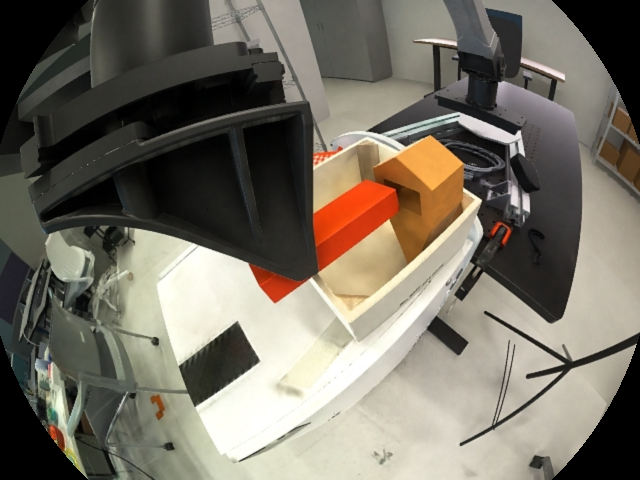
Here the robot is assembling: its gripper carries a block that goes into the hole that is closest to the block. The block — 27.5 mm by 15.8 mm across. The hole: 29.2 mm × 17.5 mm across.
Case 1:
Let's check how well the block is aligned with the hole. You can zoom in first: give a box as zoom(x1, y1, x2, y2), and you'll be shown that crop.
zoom(270, 100, 440, 270)
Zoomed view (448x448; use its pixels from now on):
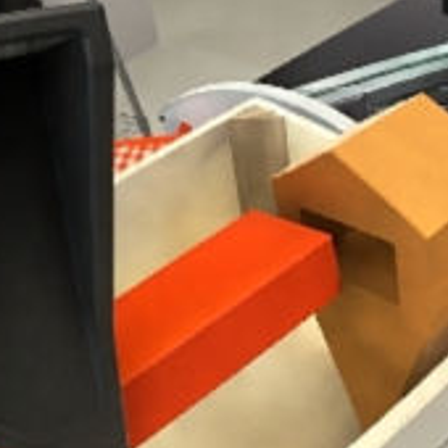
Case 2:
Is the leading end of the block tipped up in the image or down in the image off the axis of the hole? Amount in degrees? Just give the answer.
1 degree down
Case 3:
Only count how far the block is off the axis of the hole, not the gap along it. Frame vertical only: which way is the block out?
Toward the top
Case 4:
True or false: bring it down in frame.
True
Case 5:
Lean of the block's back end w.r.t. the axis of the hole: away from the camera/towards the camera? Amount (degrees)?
1 degree towards
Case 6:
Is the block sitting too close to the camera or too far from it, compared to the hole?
Too far
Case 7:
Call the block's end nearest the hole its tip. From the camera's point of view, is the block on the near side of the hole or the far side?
The far side.
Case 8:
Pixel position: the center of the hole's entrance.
[348, 254]
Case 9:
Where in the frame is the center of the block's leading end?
[297, 248]
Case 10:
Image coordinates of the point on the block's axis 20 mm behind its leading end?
[235, 291]
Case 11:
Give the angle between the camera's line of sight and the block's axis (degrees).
59
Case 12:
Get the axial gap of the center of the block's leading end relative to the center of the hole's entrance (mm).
6
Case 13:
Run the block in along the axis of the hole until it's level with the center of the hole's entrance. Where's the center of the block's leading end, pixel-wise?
[313, 235]
